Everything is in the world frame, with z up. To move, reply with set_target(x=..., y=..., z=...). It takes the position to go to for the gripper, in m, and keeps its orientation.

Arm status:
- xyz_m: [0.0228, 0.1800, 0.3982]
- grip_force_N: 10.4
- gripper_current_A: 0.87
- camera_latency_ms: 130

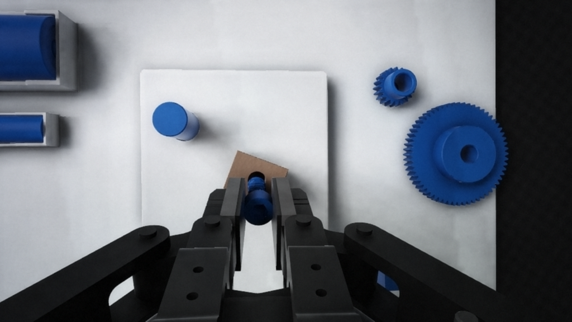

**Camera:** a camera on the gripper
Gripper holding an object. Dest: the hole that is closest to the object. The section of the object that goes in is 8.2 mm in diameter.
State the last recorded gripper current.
0.87 A

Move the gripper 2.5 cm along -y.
set_target(x=0.0228, y=0.1550, z=0.3982)
